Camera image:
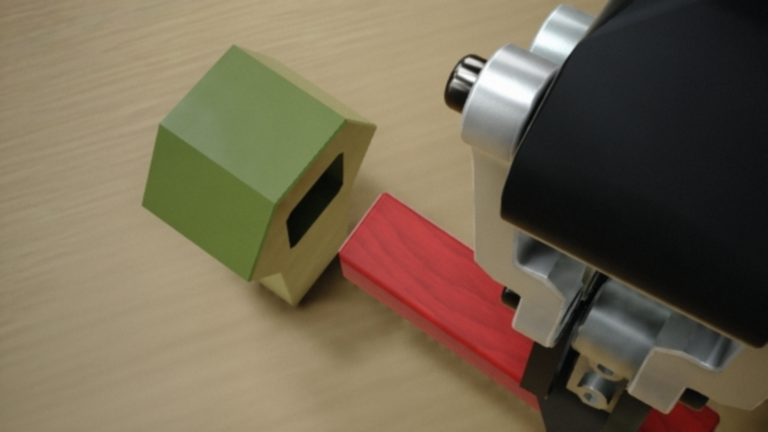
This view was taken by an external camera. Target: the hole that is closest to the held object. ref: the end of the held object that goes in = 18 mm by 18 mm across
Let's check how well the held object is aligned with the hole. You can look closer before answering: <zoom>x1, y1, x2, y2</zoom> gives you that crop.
<zoom>180, 12, 600, 432</zoom>
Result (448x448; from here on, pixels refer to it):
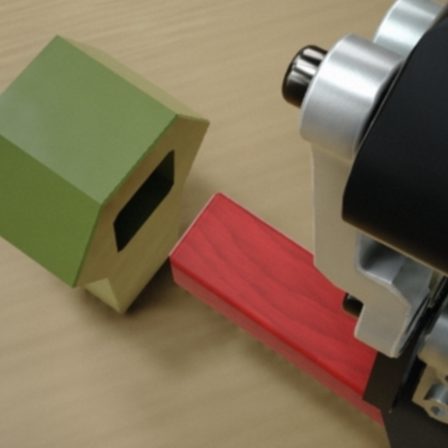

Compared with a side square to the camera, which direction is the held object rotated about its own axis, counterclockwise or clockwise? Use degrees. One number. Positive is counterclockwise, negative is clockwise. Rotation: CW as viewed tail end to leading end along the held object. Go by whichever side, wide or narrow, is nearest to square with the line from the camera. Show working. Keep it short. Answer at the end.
Across its leading end, its midline runs from (166, 269) to (217, 200)
Square to the camera, that would run from (167, 270) to (217, 198)
So it's rolled about 12° clockwise
Answer: -12

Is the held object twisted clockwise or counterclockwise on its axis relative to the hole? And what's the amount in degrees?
6 degrees counterclockwise

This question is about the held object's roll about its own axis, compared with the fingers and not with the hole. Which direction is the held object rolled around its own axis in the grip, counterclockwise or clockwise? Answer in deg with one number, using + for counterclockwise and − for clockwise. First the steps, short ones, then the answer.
Across its leading end, its midline runs from (166, 269) to (217, 200)
Square in the fingers, that would run from (167, 264) to (216, 205)
So it's rolled about 17° counterclockwise
Answer: 17

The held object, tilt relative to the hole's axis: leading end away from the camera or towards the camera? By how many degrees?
1 degree towards
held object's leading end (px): (192, 234)
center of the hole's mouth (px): (145, 202)
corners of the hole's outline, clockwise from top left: (174, 145), (174, 186), (118, 255), (112, 220)
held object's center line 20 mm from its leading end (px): (273, 289)
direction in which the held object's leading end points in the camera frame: [-0.82, -0.55, 0.17]
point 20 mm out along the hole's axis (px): (223, 256)
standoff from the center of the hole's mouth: 12.1 mm
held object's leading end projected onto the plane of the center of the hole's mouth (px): (145, 202)
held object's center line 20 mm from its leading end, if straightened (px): (272, 289)
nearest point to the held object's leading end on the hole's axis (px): (192, 234)
